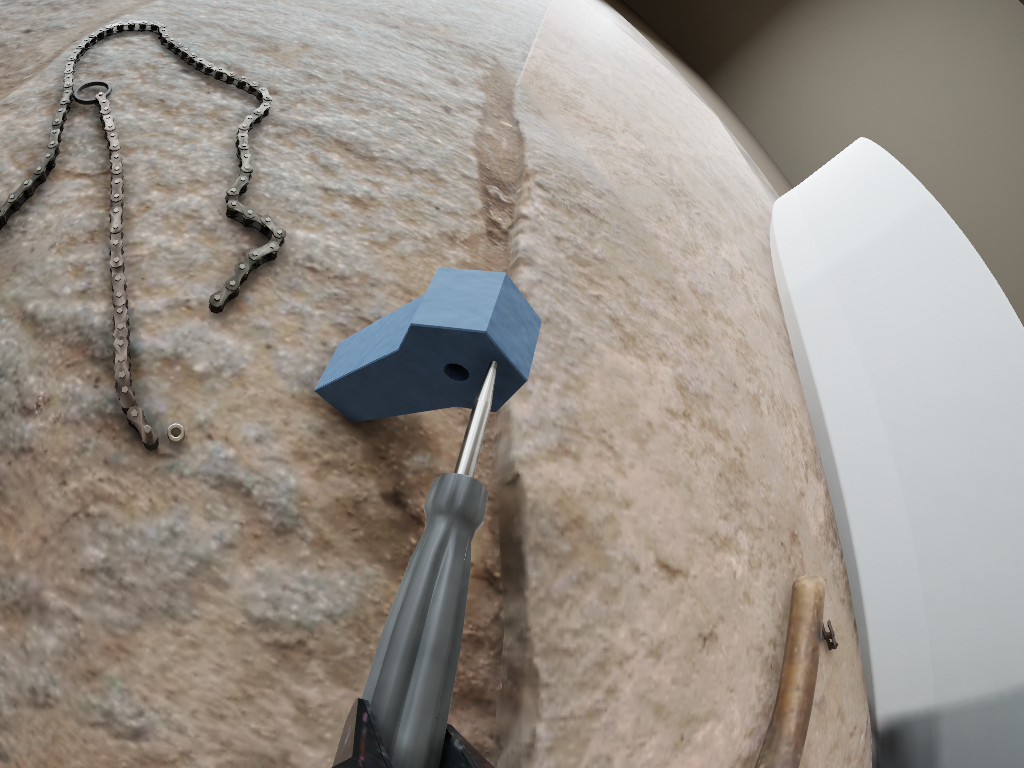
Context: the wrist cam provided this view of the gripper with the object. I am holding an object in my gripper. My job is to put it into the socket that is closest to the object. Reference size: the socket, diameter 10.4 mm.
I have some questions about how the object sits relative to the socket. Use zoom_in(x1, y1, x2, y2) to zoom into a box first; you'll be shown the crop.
zoom_in(390, 260, 560, 430)
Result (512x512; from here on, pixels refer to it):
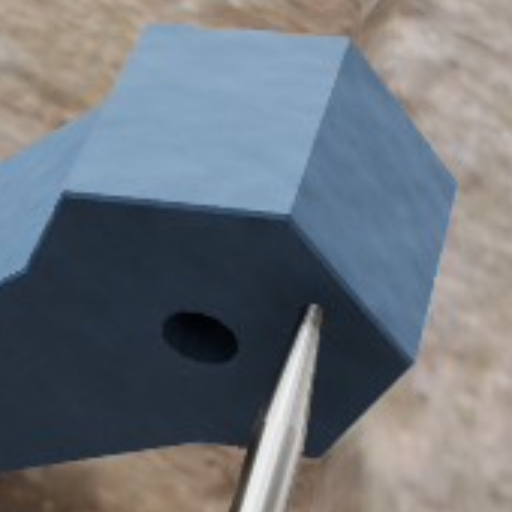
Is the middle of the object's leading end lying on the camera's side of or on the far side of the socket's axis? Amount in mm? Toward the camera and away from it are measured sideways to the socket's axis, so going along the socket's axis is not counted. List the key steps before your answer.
Leading end at (313, 309), socket at (199, 338)
Gap along the axis ≈ 1.4 mm
Pushed straight in, it lands at (315, 300)
Its miss has a component of 72.2 px towards the camera
Scale that way ≈ 4.91 px/mm
Offset = 72.2 / 4.91 = 14.7 mm
Answer: 14.7 mm to the camera's side
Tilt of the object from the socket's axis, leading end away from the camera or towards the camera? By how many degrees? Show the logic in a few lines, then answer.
If it were straight, the object would be seen about 51° from end-on
It's seen about 45° from end-on
Its back end leans 51 - 45 = 6° towards the camera, so its leading end points away from the camera
Answer: 6° away
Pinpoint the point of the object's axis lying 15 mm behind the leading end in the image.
(288, 400)
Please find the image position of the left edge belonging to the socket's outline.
(161, 325)
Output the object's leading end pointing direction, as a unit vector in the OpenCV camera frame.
[0.16, -0.71, 0.68]
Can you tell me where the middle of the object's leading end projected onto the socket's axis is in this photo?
(197, 346)
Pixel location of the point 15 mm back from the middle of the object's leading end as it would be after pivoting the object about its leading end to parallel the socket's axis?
(283, 408)
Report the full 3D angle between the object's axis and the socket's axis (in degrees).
7
